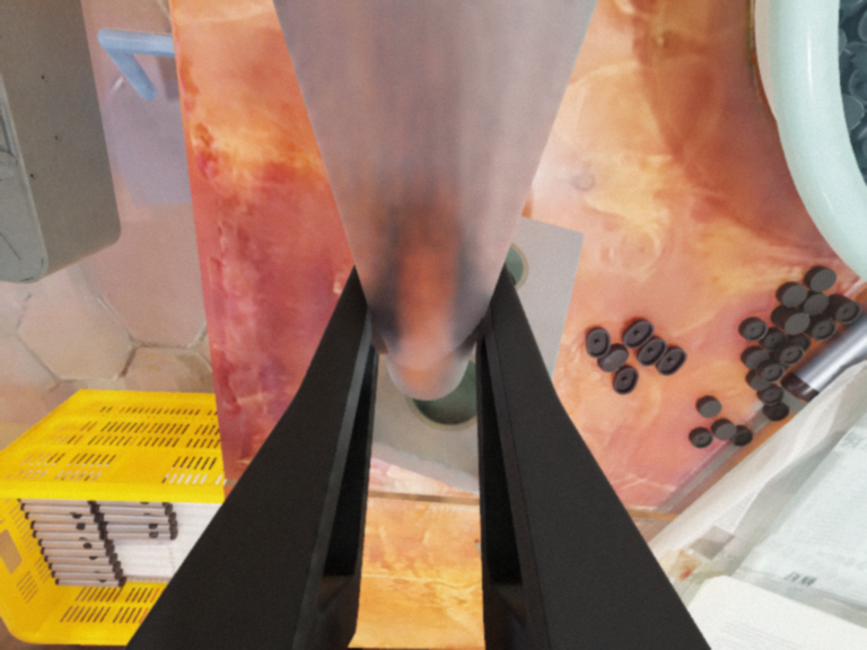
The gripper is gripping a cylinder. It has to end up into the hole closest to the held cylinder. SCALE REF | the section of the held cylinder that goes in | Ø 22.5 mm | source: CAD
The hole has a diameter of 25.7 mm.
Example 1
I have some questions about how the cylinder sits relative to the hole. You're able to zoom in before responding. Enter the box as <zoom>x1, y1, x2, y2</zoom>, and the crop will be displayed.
<zoom>240, 90, 670, 520</zoom>
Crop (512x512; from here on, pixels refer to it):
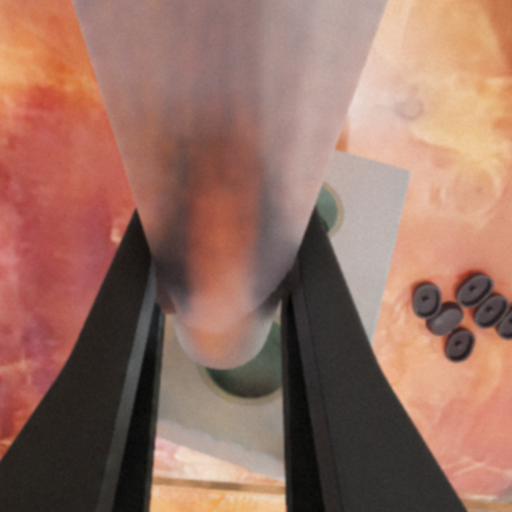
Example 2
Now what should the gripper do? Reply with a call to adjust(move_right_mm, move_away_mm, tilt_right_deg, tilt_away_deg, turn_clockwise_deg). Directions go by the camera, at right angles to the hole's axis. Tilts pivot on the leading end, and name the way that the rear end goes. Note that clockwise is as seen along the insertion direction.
adjust(7.9, 3.2, 0, 11, 0)
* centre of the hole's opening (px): (248, 353)
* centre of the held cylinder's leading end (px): (222, 322)
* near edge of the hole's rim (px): (242, 397)
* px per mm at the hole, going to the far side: 3.3
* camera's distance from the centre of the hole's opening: 16.0 cm
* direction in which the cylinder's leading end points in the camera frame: [-0.02, 0.32, 0.95]
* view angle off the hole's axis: 22.4 deg
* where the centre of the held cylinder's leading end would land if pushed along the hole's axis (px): (219, 360)
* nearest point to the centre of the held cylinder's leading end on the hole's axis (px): (256, 315)
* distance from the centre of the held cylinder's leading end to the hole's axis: 8.6 mm
